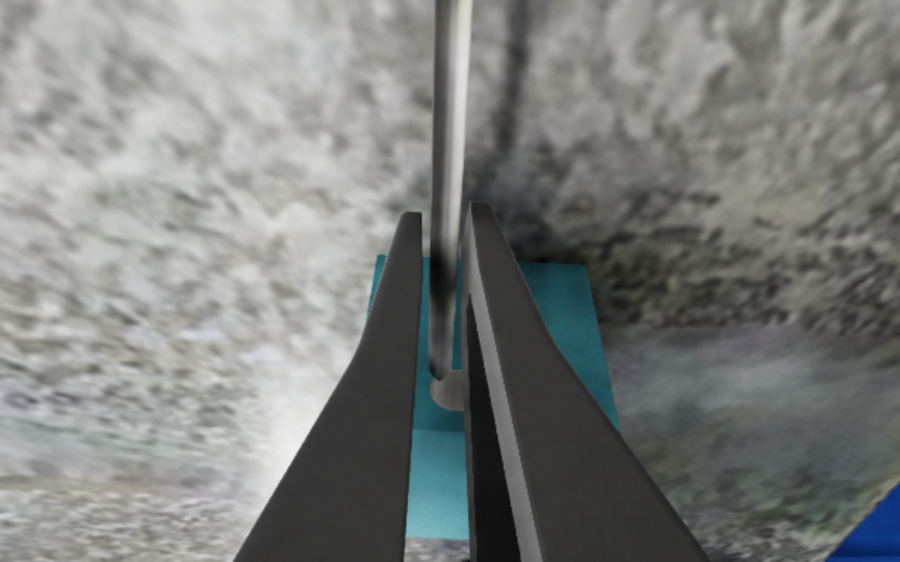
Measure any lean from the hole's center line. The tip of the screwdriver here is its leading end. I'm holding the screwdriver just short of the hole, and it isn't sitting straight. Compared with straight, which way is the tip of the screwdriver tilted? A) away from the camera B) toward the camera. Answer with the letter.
A

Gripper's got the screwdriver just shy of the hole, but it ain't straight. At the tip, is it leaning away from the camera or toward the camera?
Away

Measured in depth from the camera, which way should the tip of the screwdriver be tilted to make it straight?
Toward the camera

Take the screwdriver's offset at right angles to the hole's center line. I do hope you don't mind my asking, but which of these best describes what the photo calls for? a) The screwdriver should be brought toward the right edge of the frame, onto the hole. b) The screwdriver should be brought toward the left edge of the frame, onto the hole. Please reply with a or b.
a

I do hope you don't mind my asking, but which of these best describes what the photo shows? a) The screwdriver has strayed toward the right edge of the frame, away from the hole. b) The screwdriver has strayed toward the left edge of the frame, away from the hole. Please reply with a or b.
b

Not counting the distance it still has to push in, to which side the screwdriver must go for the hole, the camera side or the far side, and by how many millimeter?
To the far side, 1.6 mm.

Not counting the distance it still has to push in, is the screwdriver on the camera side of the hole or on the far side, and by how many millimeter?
On the camera side, 1.6 mm.

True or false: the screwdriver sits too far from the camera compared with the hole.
False
